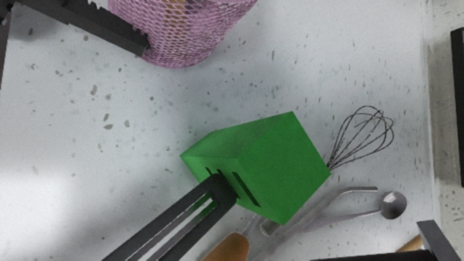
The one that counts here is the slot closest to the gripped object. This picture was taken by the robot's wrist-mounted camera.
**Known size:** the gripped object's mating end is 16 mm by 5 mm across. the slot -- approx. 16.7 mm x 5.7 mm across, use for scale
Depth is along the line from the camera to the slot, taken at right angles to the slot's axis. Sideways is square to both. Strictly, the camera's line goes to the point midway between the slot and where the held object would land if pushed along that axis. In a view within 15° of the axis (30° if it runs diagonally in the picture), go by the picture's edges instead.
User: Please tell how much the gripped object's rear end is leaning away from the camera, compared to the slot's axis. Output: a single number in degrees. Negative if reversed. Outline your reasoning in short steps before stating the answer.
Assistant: If it were straight, the gripped object would be seen about 77° from end-on
It's seen about 56° from end-on
Its rear end leans 77 - 56 = 21° toward the camera, so its leading end points away from the camera
So: -21
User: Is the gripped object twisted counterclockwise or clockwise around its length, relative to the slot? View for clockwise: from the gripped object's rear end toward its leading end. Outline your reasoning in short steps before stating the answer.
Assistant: Across its leading end, its midline runs from (217, 172) to (236, 198)
Matched to the slot, that would run from (219, 171) to (234, 199)
So it's rolled about 14° counterclockwise
So: counterclockwise
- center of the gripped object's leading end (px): (226, 185)
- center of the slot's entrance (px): (228, 184)
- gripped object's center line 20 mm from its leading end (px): (194, 214)
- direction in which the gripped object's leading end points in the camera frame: [0.61, -0.40, 0.68]
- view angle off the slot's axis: 77°
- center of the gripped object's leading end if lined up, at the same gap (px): (226, 185)
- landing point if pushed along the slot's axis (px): (228, 184)
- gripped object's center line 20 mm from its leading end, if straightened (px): (190, 217)
